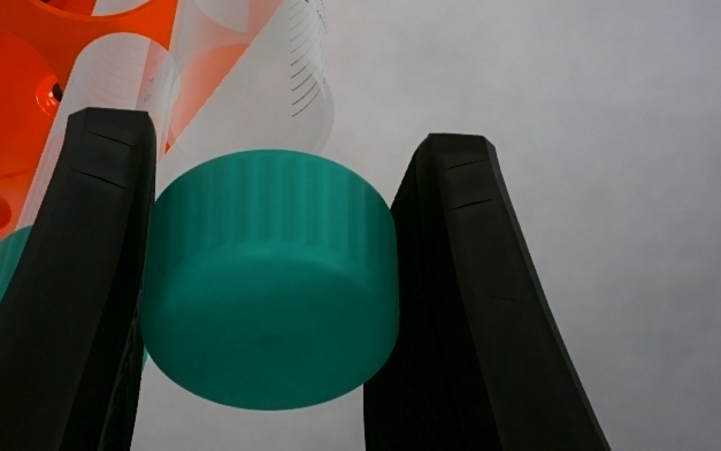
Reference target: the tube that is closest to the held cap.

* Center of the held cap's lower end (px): [271, 241]
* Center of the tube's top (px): [247, 114]
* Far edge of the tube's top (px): [246, 187]
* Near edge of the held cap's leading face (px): [273, 146]
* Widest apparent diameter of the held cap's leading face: 251 px
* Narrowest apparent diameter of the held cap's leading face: 174 px
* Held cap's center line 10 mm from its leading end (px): [270, 333]
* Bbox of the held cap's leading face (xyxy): [145, 147, 395, 321]
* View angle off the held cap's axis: 46 degrees
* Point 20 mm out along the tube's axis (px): [243, 240]
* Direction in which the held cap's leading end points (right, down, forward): [-0.02, -0.68, 0.73]
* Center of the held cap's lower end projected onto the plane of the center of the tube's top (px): [270, 140]
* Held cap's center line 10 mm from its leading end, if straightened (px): [271, 320]
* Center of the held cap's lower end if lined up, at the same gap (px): [244, 213]

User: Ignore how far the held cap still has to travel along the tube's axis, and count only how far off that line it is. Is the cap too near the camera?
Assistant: No

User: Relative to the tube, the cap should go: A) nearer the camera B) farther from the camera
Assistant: A

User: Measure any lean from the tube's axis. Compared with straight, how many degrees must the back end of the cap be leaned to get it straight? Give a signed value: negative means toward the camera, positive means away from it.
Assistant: -8°

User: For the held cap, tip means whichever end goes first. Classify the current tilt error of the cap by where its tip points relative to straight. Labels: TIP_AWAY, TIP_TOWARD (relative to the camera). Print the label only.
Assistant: TIP_TOWARD
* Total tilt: 8 degrees
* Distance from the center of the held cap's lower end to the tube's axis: 0.004 m
